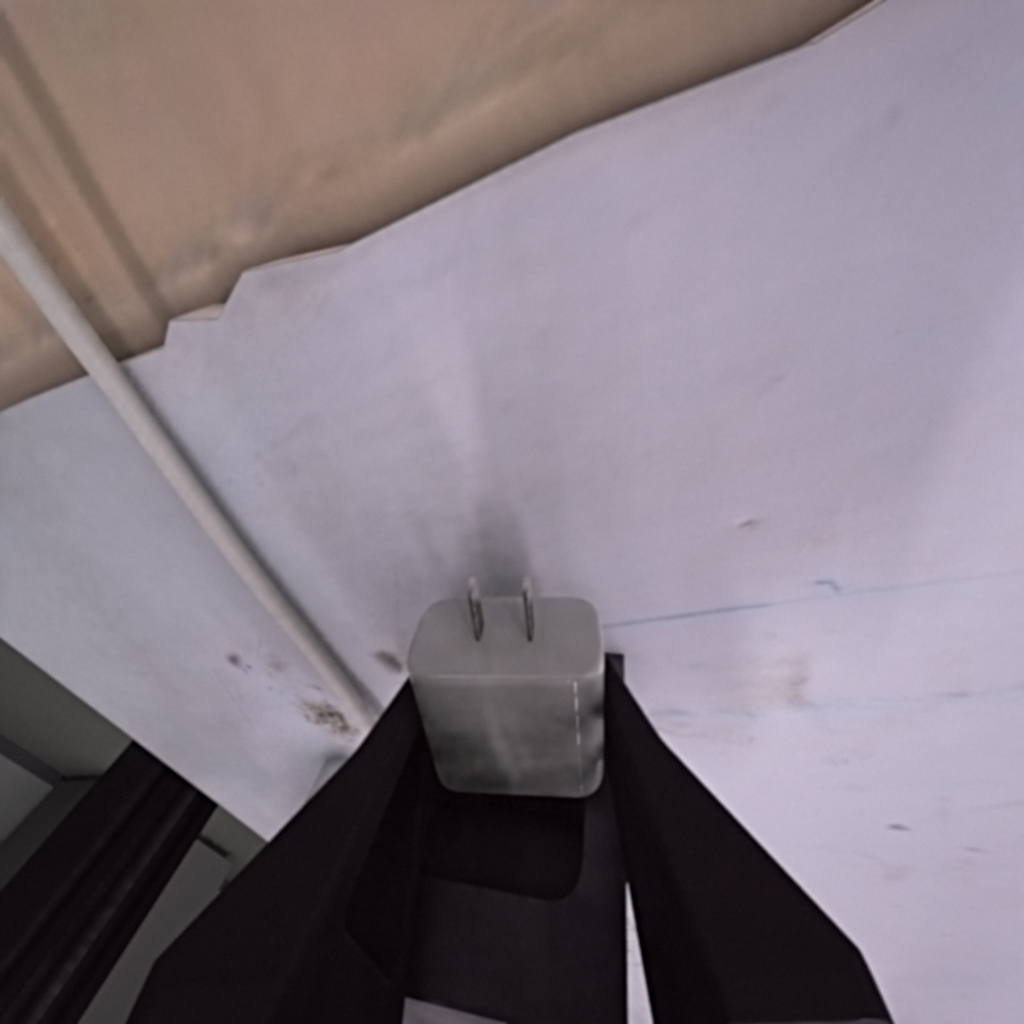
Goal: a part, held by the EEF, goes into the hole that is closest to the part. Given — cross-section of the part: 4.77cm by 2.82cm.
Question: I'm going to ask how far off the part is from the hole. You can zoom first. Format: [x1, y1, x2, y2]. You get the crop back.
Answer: [310, 450, 880, 1020]
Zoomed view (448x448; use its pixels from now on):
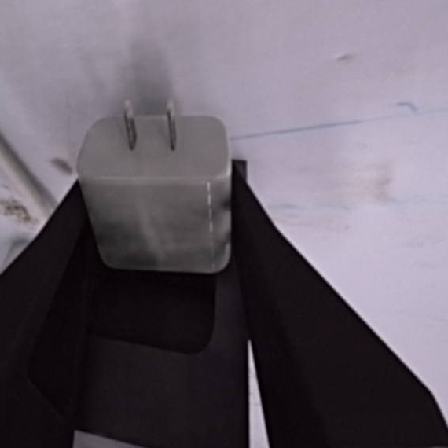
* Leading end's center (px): (165, 236)
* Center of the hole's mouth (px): (142, 289)
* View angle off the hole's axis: 24°
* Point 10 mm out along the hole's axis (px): (139, 275)
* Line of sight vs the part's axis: 33°
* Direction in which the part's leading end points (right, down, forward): [0.09, 0.86, 0.50]
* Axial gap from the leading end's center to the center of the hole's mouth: 0.29 cm
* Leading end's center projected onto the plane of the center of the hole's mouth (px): (166, 240)
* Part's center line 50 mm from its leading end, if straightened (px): (155, 148)

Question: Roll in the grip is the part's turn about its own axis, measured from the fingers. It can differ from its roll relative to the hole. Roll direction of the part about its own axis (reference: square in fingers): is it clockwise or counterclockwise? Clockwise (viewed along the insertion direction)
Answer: Clockwise

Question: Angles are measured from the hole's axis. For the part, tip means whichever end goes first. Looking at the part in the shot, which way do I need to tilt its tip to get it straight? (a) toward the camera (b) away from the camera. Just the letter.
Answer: b

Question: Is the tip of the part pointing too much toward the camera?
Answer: Yes

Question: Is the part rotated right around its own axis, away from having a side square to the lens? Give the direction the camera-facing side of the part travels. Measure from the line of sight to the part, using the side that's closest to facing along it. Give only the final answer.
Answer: No

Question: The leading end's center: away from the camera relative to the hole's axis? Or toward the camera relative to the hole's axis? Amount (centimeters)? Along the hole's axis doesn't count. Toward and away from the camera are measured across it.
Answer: Away, 1.50 cm

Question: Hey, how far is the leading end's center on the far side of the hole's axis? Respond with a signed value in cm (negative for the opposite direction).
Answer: 1.50

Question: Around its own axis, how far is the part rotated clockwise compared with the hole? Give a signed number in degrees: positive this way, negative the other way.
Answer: -6
